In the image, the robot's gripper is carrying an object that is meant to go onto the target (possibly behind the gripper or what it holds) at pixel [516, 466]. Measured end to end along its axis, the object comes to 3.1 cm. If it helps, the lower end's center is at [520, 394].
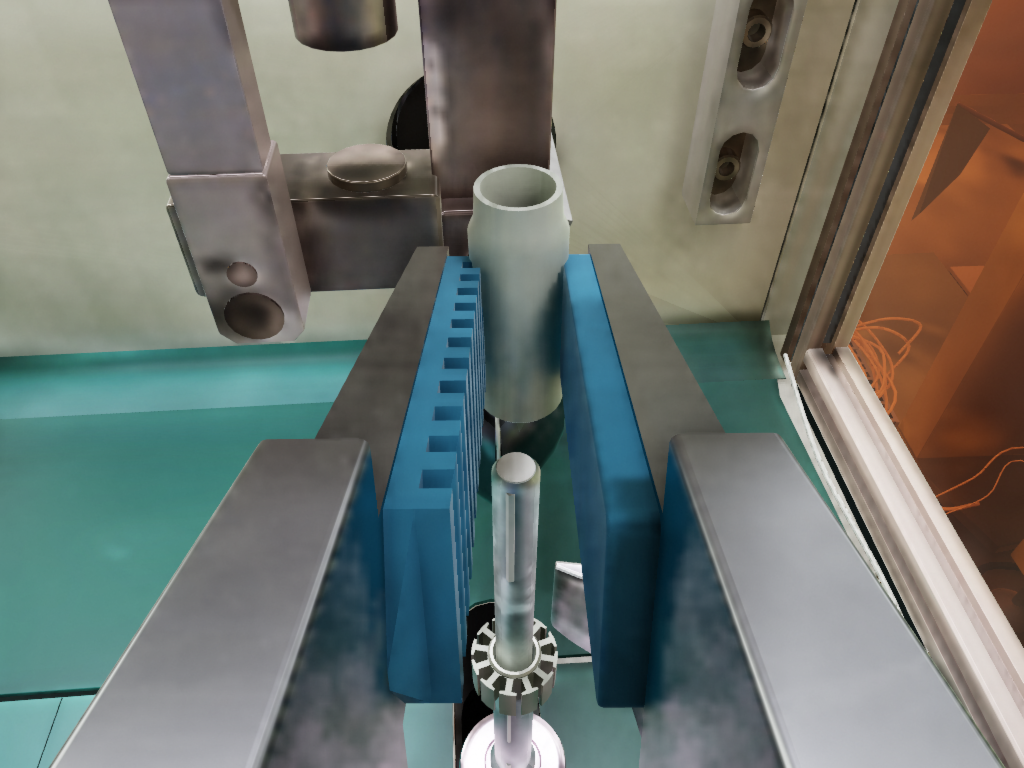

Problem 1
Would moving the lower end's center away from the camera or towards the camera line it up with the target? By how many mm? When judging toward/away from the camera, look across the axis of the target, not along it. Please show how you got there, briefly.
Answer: Lower end at [520, 394], target at [516, 466]
Gap along the axis ≈ 17.7 mm
Pushed straight on, it lands at [519, 478]
Its miss has a component of 11.8 px towards the camera
Scale that way ≈ 5.31 px/mm
Offset = 11.8 / 5.31 = 2.2 mm
Final answer: away, 2.2 mm
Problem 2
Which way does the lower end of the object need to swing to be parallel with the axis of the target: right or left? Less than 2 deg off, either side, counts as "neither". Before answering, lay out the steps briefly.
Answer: Lower end at [520, 394]
30 mm back along its center line: [517, 190]
If it were straight, that would be at [523, 190]
The difference has a component of 5.6 px left
At about 9.7 px/mm, that's 5.6 / 9.7 = 0.6 mm
Its rear end leans asin(0.6 / 30) = 1° that way, so its lower end points right
Final answer: neither
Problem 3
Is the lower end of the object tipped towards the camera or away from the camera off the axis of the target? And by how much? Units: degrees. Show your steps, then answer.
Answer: If it were straight, the object would be seen about 45° from end-on
It's seen about 44° from end-on
Its rear end leans 45 - 44 = 1° towards the camera, so its lower end points away from the camera
Final answer: away, 1 deg
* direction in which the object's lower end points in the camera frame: [0.02, 0.71, 0.71]
